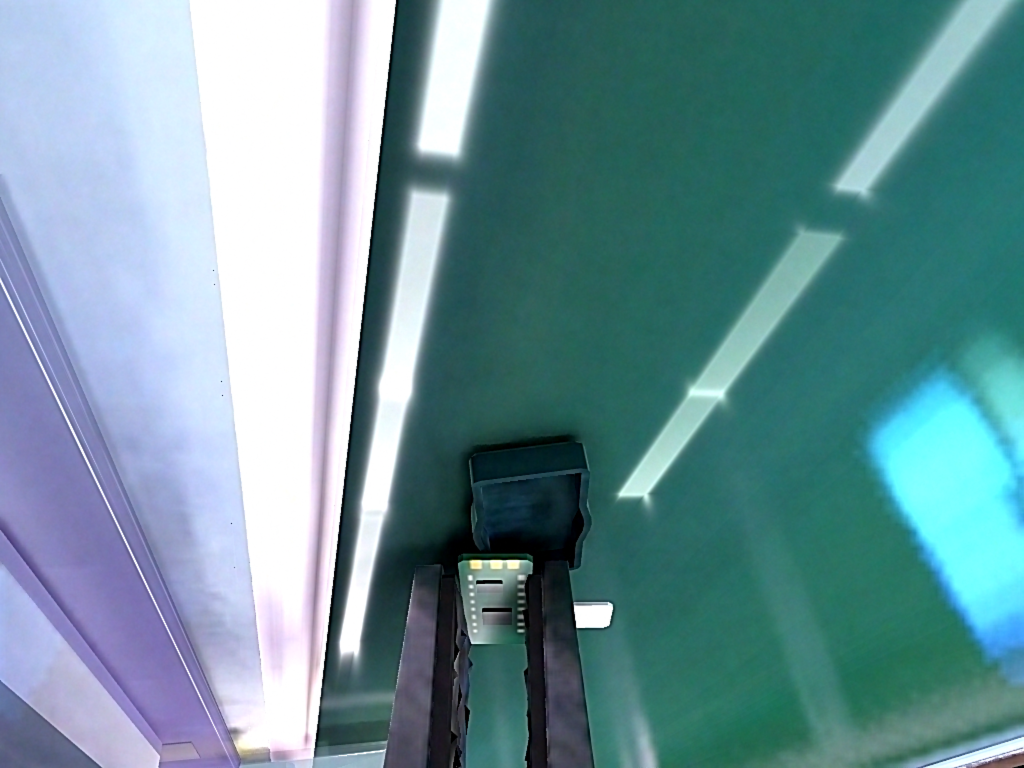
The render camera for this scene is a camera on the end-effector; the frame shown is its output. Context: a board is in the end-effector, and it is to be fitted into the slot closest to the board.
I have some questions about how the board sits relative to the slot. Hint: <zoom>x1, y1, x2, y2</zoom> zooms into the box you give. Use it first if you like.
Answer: <zoom>390, 420, 660, 690</zoom>
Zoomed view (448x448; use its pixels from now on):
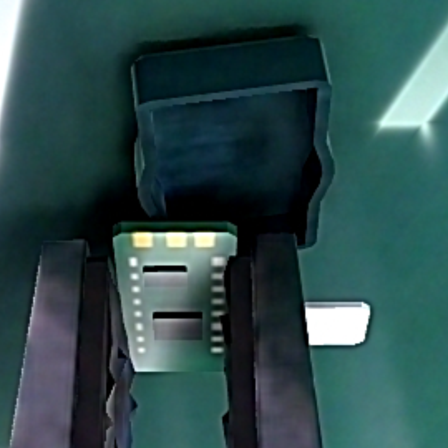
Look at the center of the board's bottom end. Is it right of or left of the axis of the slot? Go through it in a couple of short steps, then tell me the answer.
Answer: Leading end at [177, 296], slot at [236, 183]
Gap along the axis ≈ 2.4 mm
Pushed straight in, it lands at [174, 273]
Its miss has a component of 73.3 px left
Scale that way ≈ 10.81 px/mm
Offset = 73.3 / 10.81 = 6.8 mm
So: left
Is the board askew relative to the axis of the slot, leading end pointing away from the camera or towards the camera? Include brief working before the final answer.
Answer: If it were straight, the board would be seen about 70° from end-on
It's seen about 63° from end-on
Its back end leans 70 - 63 = 7° towards the camera, so its leading end points away from the camera
So: away
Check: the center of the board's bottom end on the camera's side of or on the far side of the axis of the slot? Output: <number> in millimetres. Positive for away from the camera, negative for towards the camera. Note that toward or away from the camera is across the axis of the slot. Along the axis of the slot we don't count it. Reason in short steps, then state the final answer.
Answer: Leading end at [177, 296], slot at [236, 183]
Gap along the axis ≈ 2.4 mm
Pushed straight in, it lands at [174, 273]
Its miss has a component of 79.0 px away from the camera
Scale that way ≈ 4.32 px/mm
Offset = 79.0 / 4.32 = 18.3 mm
So: 18.3
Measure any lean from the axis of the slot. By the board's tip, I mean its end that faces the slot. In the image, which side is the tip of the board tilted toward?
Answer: Right
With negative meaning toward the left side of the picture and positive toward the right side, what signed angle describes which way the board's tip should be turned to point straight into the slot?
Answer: -7°
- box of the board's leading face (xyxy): [112, 220, 236, 360]
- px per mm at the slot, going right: 11.6
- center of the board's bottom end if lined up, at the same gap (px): [240, 209]
